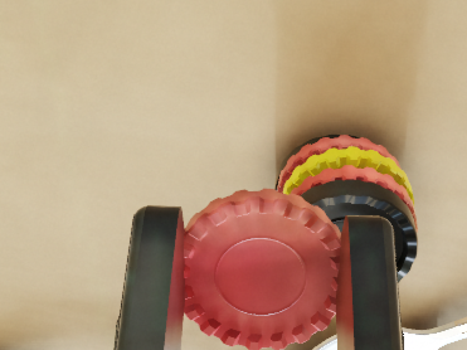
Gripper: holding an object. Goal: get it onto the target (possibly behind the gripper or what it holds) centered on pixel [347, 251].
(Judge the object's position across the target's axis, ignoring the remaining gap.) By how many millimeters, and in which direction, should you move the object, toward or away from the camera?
18.8 mm away from the camera
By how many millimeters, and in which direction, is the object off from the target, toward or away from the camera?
18.8 mm toward the camera
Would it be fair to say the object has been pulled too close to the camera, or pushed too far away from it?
pulled
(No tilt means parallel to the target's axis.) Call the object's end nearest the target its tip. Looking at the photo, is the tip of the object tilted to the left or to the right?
To the left.
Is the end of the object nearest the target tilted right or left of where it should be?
left
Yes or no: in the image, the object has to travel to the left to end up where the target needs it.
No
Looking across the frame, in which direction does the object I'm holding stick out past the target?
To the left.
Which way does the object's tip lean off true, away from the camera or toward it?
Away
